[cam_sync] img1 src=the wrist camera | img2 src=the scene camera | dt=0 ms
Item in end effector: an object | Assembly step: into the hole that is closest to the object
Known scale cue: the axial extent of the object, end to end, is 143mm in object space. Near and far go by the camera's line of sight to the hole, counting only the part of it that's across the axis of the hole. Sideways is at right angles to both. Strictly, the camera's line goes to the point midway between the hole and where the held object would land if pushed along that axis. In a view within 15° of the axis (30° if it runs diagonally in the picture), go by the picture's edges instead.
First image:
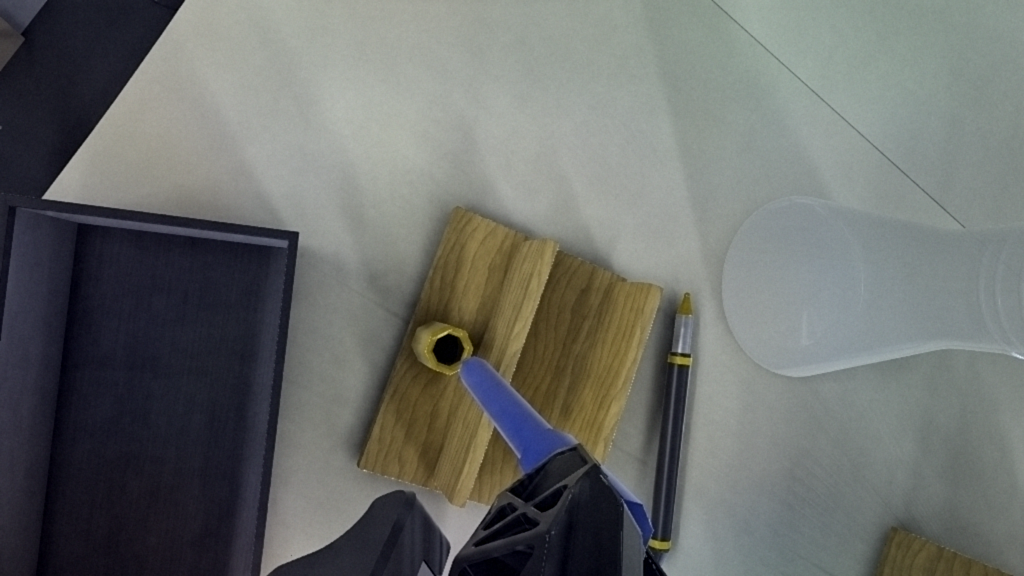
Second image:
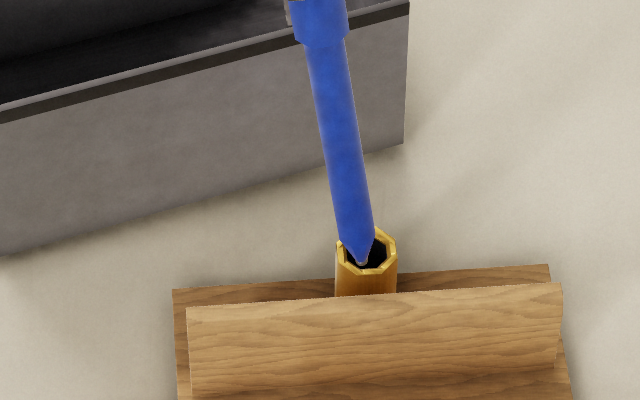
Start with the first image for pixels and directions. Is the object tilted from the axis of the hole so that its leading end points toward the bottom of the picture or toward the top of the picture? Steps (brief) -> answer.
Leading end at (465, 361)
50 mm back along its center line: (498, 399)
If it were straight, that would be at (508, 382)
The difference has a component of 20.1 px toward the bottom of the picture
At about 3.41 px/mm, that's 20.1 / 3.41 = 5.9 mm
Its back end leans asin(5.9 / 50) = 7° that way, so its leading end points toward the top of the picture
So: Up

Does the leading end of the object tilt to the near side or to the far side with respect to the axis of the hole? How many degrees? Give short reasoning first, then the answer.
Leading end at (465, 361)
50 mm back along its center line: (498, 399)
If it were straight, that would be at (508, 382)
The difference has a component of 1.5 px to the near side
At about 3.18 px/mm, that's 1.5 / 3.18 = 0.5 mm
Its back end leans asin(0.5 / 50) = 1° that way, so its leading end points to the far side
So: 1 degree to the far side

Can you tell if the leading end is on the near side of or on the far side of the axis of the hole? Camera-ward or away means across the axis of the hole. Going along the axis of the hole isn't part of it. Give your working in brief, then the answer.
The first image: leading end at (465, 361), hole at (449, 350)
The second image: leading end at (362, 263), hole at (366, 250)
Let g be the gap along the axis, d the offset away from the first image's camera, and s the offset downward in the first image
s ≈ 1.4 mm
In the first image it looks 7.2 mm out along the axis: 0.25 g + 0.97 d - 0.01 s = 7.2
In the second image it looks -3.7 mm out along the axis: 0.59 g - 0.81 d - 0.03 s = -3.7
Solving: g = 3.0 mm, d = 6.7 mm
So: Far side

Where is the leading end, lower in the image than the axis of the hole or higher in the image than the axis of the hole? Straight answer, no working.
Lower

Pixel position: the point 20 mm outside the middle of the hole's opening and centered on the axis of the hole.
(463, 356)

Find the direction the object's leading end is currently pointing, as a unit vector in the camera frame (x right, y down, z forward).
[-0.26, -0.12, 0.96]

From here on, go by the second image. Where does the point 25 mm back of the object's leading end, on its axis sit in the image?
(352, 209)

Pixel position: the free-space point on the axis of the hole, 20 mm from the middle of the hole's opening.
(368, 207)

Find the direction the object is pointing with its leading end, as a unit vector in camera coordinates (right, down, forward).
[0.12, 0.61, 0.78]

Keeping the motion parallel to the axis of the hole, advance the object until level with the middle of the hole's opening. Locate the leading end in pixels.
(362, 269)

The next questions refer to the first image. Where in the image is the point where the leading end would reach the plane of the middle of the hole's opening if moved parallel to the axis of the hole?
(463, 360)

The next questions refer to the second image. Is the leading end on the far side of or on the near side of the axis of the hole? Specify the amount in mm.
6.7 mm to the near side

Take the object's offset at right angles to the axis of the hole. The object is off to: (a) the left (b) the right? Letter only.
a

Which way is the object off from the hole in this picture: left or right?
left
